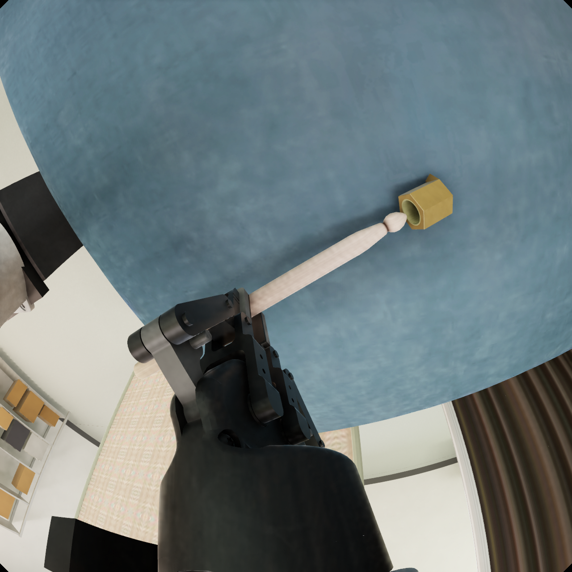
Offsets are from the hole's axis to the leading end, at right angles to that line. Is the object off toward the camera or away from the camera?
away from the camera
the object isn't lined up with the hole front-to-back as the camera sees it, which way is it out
back, away from the camera
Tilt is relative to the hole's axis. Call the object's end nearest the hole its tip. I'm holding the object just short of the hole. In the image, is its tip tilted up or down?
Up
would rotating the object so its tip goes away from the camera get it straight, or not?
yes
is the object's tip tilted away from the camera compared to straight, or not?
no
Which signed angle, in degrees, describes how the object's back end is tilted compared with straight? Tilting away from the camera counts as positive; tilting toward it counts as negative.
+6°
